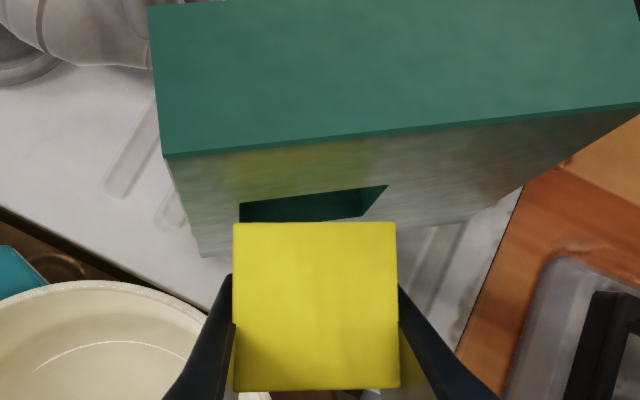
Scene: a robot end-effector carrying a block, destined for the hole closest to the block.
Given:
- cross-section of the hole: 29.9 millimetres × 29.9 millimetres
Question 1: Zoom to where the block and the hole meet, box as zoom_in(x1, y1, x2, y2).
zoom_in(130, 90, 440, 400)
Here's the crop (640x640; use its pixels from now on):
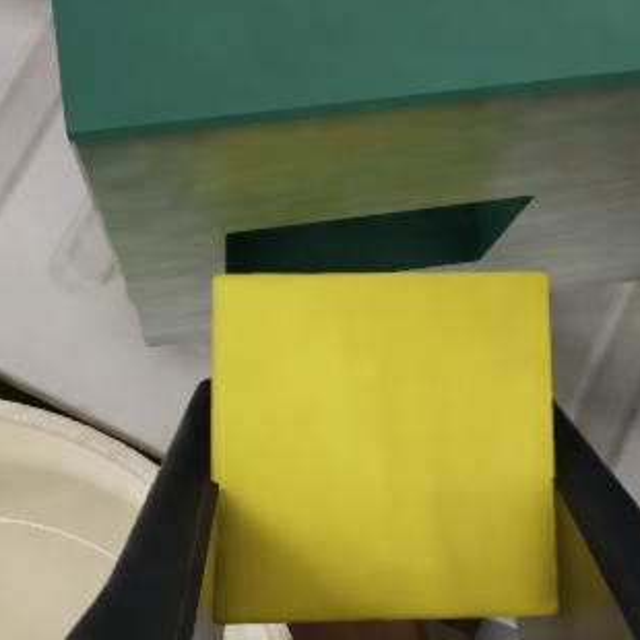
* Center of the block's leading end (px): [371, 288]
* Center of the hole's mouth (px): [367, 248]
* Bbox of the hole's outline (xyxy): [225, 194, 536, 294]
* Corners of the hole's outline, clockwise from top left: [225, 233], [536, 194], [479, 260], [225, 294]
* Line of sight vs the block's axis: 84 degrees
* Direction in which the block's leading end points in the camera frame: [-0.02, -0.99, 0.15]
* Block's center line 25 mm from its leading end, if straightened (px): [412, 550]
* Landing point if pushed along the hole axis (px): [362, 227]
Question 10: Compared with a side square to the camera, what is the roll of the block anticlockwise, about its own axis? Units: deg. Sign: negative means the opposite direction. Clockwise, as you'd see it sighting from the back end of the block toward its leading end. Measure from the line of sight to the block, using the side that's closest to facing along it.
-4
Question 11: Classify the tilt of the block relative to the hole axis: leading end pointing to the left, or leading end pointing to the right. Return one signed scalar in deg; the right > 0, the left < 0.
8
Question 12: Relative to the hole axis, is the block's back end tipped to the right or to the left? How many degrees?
Left, 8 degrees
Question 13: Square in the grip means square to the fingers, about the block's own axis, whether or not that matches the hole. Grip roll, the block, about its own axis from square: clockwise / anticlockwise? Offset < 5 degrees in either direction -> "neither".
neither
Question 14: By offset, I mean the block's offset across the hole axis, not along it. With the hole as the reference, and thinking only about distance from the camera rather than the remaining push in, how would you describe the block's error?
Closer to the camera than the target
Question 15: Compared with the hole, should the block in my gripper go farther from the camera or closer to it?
It should go farther from the camera.
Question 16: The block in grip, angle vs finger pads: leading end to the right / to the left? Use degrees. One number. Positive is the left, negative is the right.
0
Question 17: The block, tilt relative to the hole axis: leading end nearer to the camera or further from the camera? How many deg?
Nearer, 4 degrees
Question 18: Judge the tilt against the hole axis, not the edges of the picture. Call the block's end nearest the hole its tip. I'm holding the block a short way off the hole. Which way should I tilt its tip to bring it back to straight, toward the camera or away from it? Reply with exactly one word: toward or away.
away
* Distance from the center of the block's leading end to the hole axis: 10 mm
